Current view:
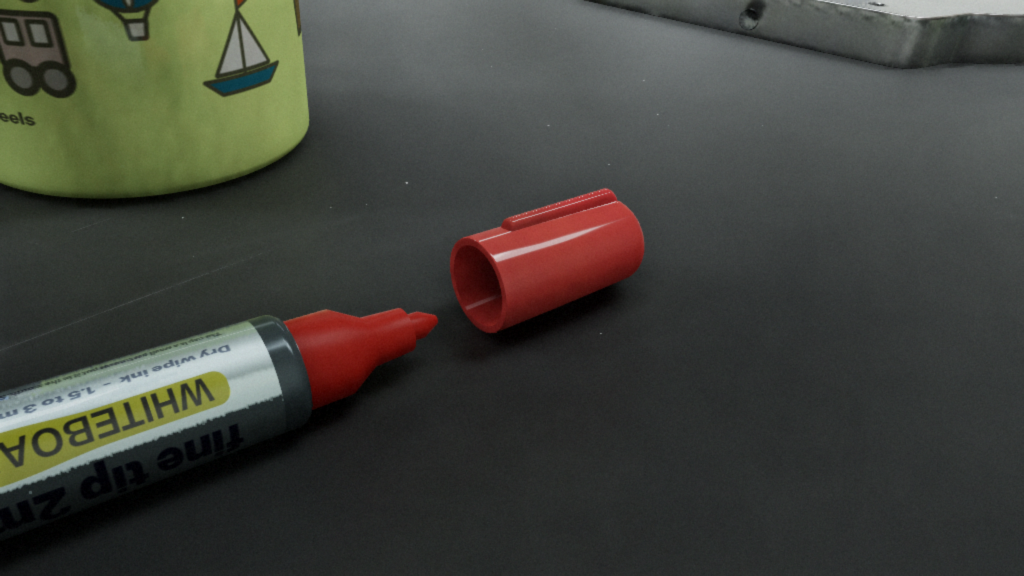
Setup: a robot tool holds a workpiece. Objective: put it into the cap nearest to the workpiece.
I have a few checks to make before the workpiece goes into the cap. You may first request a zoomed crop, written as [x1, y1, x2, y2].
[240, 110, 590, 460]
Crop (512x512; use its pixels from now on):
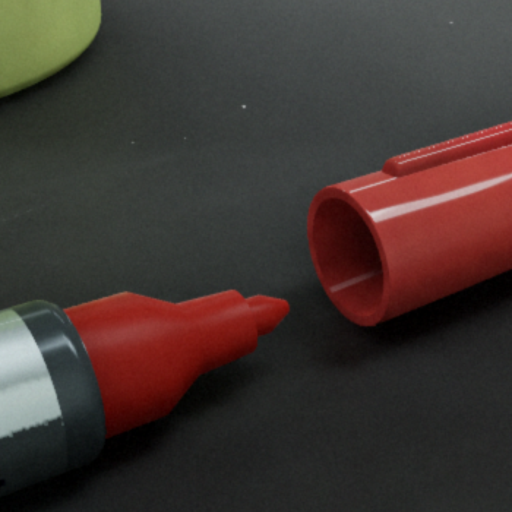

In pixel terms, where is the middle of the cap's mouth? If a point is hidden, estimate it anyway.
[346, 257]

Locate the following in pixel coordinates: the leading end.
[288, 305]

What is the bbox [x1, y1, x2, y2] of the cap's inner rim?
[312, 198, 383, 316]

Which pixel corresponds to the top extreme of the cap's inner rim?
[325, 198]

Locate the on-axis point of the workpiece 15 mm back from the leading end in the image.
[171, 345]

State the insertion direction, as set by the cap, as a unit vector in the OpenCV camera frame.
[0.80, -0.29, 0.53]

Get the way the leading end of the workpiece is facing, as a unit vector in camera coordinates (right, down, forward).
[0.80, -0.27, 0.53]

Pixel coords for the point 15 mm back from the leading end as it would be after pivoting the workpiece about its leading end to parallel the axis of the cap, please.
[172, 348]

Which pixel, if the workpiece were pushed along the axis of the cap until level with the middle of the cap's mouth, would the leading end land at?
[356, 280]

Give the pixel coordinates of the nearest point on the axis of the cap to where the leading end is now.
[278, 281]

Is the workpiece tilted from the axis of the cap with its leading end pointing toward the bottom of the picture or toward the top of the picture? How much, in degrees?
Down, 1 deg

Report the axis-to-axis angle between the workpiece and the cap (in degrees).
1 deg
